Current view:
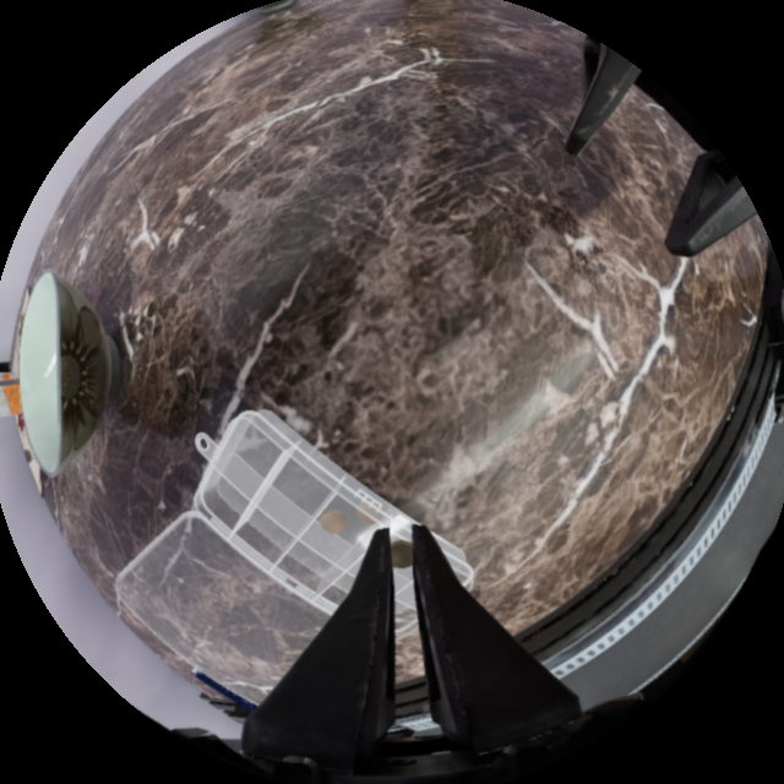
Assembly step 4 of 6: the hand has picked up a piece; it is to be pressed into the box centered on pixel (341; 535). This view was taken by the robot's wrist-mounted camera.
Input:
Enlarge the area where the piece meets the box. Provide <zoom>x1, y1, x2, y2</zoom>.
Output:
<zoom>270, 380, 570, 680</zoom>
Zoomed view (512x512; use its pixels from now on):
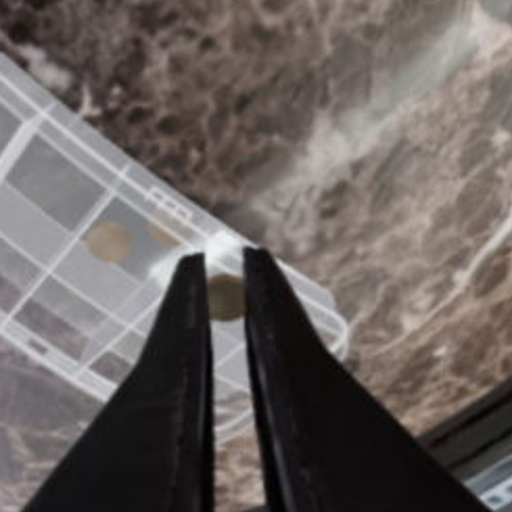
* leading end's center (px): (224, 291)
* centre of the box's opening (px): (122, 266)
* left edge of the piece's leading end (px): (199, 287)
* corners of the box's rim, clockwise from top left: (114, 194), (202, 255), (129, 325), (50, 271)
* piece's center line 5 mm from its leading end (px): (225, 303)
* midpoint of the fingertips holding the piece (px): (223, 271)
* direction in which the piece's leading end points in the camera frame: [-0.01, -0.05, 1.00]
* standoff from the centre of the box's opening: 3.4 mm
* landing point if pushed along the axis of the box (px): (225, 282)
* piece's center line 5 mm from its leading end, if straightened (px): (224, 304)
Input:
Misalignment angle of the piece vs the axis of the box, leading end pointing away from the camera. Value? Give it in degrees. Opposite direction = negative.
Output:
+3
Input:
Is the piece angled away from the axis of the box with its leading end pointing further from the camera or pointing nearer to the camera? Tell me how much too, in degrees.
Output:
further, 3°
